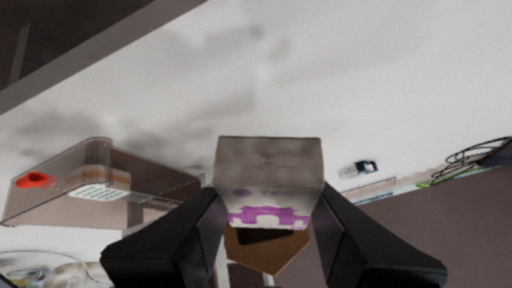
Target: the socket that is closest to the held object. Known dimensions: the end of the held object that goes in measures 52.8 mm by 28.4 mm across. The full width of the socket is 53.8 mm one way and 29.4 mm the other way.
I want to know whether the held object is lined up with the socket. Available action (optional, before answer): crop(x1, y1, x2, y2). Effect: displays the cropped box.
crop(190, 148, 330, 288)
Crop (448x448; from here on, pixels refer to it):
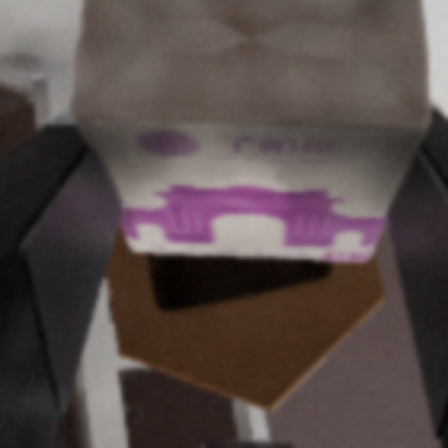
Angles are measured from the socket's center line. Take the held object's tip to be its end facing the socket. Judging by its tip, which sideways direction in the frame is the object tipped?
Left
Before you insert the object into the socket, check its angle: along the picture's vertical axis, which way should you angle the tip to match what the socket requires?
Up
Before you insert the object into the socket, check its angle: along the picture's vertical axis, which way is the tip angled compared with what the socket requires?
Down
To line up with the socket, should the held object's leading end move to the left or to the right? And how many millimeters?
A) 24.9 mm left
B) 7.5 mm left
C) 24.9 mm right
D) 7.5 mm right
B
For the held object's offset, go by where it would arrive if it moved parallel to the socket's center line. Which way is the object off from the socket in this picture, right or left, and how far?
Right, 7.5 mm
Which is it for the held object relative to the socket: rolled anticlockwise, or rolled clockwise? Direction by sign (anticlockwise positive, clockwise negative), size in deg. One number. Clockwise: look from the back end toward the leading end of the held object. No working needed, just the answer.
-14
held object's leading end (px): x=250, y=197
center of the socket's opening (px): x=236, y=246
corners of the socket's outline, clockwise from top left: x=141, y=216, x=312, y=179, x=336, y=277, x=157, y=315
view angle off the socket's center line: 9 degrees
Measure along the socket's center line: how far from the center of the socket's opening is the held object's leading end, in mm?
Can't tell exactly from nearly end-on: roughly 62 to 91 mm. A look from the side would help.
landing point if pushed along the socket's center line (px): x=261, y=250
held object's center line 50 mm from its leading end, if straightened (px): x=238, y=138
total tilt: 7 degrees
